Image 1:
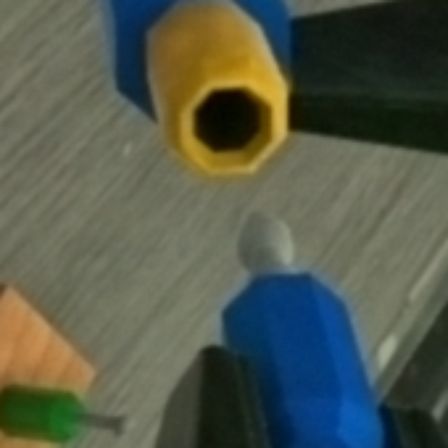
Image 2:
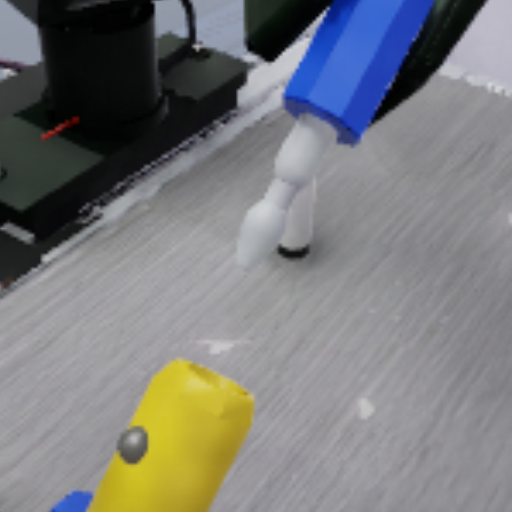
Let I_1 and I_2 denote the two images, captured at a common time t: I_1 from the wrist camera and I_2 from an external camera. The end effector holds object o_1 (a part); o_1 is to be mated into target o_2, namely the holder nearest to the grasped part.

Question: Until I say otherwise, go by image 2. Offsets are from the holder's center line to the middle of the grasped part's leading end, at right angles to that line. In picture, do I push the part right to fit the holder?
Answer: Yes

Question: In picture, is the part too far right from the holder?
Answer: No

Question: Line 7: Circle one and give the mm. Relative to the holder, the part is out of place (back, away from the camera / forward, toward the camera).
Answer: Back, away from the camera, 1 mm

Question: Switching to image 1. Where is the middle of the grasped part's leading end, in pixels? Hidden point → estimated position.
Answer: (257, 217)

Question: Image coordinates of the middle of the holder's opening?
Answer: (229, 126)

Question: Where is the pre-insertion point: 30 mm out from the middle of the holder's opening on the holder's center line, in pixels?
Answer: (275, 306)

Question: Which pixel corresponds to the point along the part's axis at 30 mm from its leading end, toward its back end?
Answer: (307, 433)

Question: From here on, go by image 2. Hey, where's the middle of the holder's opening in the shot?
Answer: (214, 379)

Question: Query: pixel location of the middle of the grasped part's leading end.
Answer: (241, 268)

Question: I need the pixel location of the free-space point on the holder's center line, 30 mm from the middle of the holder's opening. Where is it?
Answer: (349, 116)

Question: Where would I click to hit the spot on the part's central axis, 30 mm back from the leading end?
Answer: (379, 11)

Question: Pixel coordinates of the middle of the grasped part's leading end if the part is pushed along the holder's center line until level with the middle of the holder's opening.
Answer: (191, 366)

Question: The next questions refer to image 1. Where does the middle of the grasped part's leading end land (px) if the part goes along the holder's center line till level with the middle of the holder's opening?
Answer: (241, 155)

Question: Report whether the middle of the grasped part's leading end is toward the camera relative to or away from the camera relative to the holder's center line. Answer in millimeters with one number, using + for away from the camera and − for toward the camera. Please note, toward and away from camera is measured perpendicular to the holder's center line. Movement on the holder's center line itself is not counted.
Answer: +3

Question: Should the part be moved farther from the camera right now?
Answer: No
